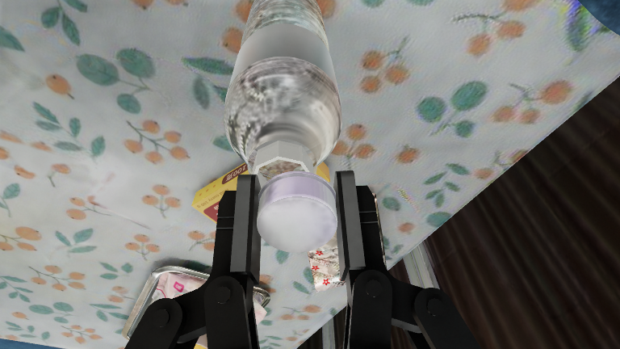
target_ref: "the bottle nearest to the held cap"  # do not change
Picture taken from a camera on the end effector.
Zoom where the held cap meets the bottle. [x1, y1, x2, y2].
[230, 120, 390, 280]
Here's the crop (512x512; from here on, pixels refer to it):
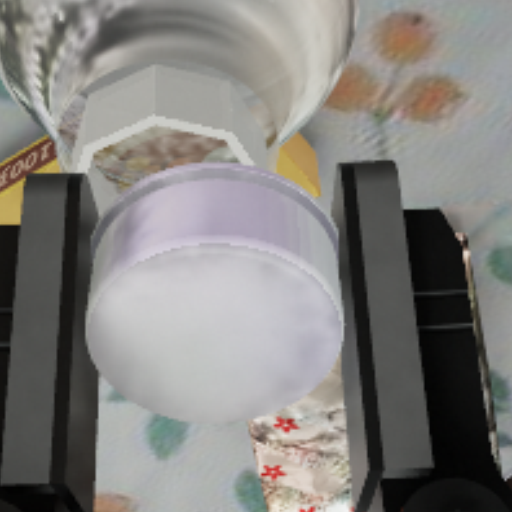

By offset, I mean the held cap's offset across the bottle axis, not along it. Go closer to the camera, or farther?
Closer.

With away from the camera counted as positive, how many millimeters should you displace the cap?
-3.4 mm

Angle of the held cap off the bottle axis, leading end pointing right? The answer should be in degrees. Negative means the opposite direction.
1

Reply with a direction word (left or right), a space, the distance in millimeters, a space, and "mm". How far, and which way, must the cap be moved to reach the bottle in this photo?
left 6.0 mm

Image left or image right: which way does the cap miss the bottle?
Image right

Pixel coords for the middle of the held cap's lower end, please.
(215, 262)

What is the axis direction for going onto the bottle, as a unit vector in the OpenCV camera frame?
[-0.04, -0.65, 0.76]

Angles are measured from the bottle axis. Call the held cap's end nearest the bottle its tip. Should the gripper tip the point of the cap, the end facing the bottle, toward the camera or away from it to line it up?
Toward the camera

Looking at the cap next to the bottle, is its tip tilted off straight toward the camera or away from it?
Its tip is tilted off away from the camera.

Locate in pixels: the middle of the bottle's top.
(167, 195)

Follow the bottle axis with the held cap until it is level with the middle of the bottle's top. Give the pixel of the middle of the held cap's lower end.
(214, 215)

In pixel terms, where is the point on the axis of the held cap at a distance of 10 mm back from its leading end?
(215, 318)
